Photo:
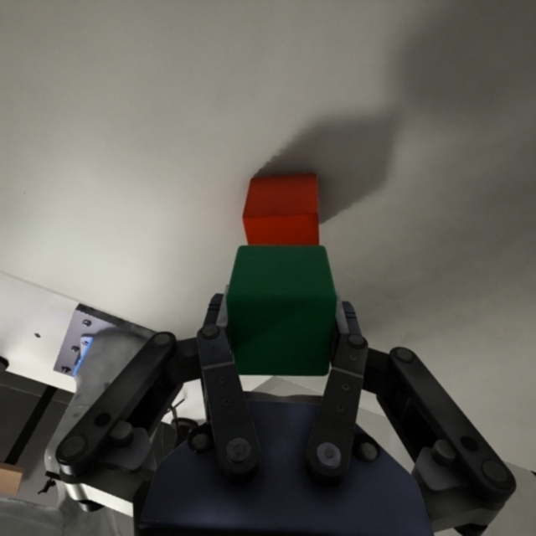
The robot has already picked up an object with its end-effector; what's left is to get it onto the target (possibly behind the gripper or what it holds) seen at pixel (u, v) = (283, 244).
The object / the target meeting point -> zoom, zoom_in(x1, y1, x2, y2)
zoom_in(140, 110, 400, 370)
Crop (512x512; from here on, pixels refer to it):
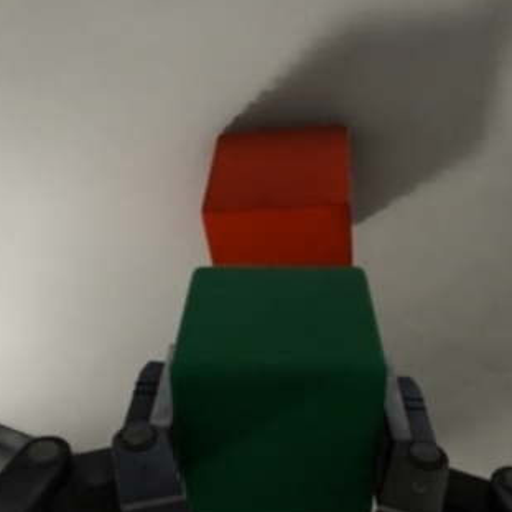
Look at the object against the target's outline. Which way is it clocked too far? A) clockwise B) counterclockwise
A
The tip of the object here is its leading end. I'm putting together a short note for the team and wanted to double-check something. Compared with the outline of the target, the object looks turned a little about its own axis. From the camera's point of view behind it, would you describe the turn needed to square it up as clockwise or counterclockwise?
Counterclockwise
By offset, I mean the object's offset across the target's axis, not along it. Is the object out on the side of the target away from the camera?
No
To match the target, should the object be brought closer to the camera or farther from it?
Farther
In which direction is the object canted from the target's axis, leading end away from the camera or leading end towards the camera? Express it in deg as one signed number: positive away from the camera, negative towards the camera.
13.6
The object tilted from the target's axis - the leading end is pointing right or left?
Left
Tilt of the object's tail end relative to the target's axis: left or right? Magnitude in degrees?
Right, 2.5 degrees
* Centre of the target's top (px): [281, 265]
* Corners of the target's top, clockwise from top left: [199, 211], [351, 203], [354, 312], [222, 317]
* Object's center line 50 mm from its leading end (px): [278, 453]
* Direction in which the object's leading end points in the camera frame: [0.03, -0.52, 0.86]
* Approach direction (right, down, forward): [0.08, -0.70, 0.71]
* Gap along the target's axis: 38.2 mm
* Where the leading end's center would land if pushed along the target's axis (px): [284, 257]
